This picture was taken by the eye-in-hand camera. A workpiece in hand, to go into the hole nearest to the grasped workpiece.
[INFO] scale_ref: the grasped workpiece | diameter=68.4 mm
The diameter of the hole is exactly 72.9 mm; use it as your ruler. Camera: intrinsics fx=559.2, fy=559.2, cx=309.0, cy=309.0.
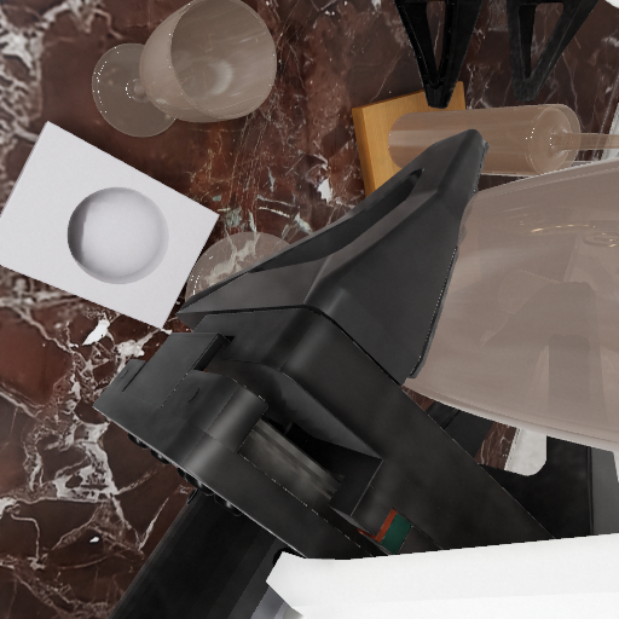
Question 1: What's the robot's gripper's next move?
Swing the workpiece's back end 14.3° down in the image, pivoting on its leading end. Shift the workpiece 33.9 mm left and 6.0 mm up in the image. Then slide it straight in.
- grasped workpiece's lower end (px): (254, 301)
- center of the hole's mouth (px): (120, 236)
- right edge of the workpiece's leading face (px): (315, 293)
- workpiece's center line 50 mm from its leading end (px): (298, 302)
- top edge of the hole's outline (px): (115, 187)
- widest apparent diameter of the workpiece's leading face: 140 px
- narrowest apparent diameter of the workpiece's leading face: 131 px
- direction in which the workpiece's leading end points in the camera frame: [-0.45, -0.02, 0.89]
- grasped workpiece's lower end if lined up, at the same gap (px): (185, 298)
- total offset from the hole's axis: 34.4 mm
